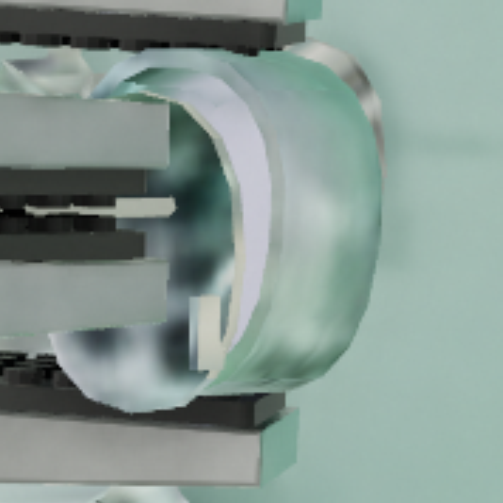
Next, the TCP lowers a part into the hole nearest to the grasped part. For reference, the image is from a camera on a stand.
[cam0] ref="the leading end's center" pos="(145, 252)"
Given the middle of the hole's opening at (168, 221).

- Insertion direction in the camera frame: [0.68, -0.01, 0.73]
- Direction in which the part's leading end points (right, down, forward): [0.69, -0.02, 0.72]
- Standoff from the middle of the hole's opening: 12.5 mm
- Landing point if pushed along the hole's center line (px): (253, 249)
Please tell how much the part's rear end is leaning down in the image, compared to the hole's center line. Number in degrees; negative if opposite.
0
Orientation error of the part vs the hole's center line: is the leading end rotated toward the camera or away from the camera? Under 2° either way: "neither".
neither
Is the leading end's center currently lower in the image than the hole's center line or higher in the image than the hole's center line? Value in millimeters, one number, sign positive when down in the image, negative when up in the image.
2.3
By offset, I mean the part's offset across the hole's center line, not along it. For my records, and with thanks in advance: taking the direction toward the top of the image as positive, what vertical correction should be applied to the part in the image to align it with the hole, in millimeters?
+2.3 mm
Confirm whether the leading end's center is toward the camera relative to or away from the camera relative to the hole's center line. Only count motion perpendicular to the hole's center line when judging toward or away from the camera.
Toward
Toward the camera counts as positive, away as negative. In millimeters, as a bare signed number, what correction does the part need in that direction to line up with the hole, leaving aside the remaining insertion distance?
-8.5
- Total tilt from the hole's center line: 1°
